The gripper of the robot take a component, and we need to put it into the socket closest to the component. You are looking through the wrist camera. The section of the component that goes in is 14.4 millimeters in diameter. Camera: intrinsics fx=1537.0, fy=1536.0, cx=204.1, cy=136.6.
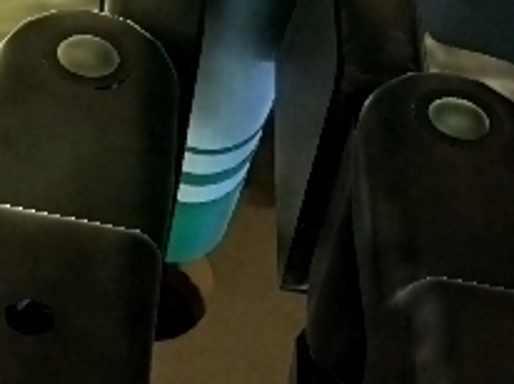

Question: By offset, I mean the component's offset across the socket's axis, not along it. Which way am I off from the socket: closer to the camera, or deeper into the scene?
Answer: Deeper into the scene.
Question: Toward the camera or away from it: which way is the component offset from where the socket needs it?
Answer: Away
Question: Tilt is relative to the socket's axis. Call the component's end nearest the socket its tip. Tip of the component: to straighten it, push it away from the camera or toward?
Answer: Toward
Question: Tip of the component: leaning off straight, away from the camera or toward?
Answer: Away
